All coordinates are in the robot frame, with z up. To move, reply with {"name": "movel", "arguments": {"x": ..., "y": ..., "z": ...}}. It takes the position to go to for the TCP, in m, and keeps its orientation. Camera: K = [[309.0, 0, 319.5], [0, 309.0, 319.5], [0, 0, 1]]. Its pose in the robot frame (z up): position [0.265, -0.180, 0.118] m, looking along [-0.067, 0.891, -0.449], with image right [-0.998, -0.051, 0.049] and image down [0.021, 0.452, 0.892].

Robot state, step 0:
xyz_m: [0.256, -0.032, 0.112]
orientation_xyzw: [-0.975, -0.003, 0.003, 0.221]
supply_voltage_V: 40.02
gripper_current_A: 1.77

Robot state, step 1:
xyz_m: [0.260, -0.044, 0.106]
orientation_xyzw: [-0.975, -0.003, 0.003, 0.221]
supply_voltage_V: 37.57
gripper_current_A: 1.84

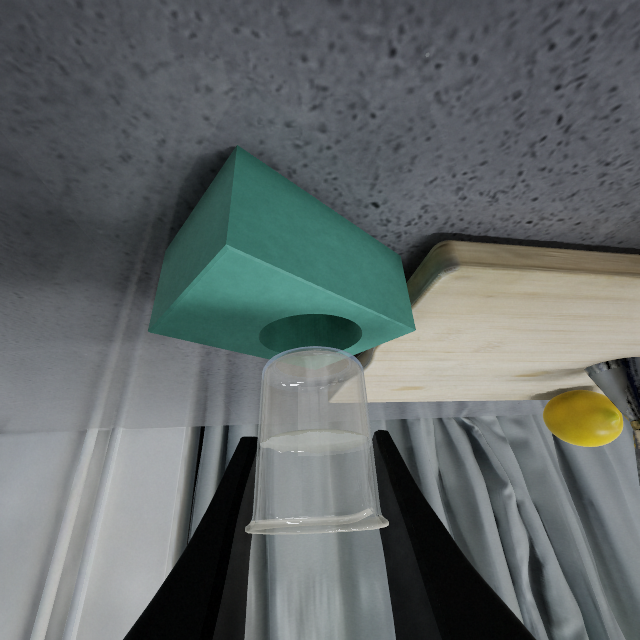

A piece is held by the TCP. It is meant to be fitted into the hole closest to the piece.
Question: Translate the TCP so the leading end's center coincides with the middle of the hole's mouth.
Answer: {"name": "movel", "arguments": {"x": 0.261, "y": -0.049, "z": 0.095}}

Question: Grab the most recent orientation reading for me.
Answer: [-0.975, -0.003, 0.003, 0.221]

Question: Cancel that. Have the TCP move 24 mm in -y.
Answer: {"name": "movel", "arguments": {"x": 0.260, "y": -0.068, "z": 0.106}}

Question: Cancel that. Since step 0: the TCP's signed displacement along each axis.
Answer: [0.004, -0.012, -0.006]
